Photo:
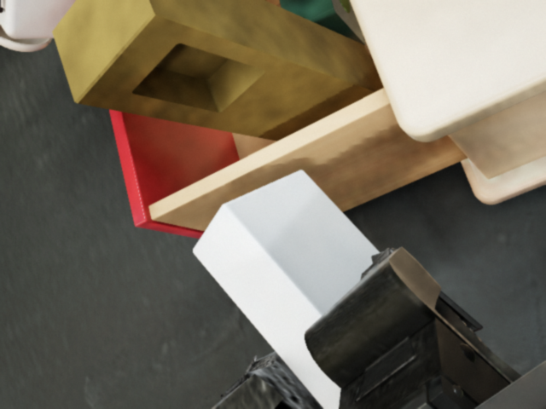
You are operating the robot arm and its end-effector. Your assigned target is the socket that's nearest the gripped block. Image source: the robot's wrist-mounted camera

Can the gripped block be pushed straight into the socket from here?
Not yet. Tilt the gripped block's back end 19° left and 5° toward the camera, pivoting on its leading end. Turn it 11° clockwise, as seen from its back end. Move the gripped block 1.5 mm right and 3.4 mm away from the camera. Then slide it straight in.
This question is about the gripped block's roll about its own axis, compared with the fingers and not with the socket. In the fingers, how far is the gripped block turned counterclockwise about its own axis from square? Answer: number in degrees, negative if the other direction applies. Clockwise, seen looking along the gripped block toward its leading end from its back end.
18
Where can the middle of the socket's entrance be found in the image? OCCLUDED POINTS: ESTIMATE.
(201, 81)
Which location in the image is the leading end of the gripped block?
(248, 208)
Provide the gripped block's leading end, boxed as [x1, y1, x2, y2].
[189, 167, 302, 251]
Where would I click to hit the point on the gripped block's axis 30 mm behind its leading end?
(317, 286)
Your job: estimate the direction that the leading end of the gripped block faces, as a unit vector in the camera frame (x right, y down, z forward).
[-0.65, -0.72, 0.24]
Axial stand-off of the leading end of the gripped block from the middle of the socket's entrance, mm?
47.5 mm
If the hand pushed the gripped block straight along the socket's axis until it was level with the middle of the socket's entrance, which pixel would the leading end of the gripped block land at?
(195, 77)
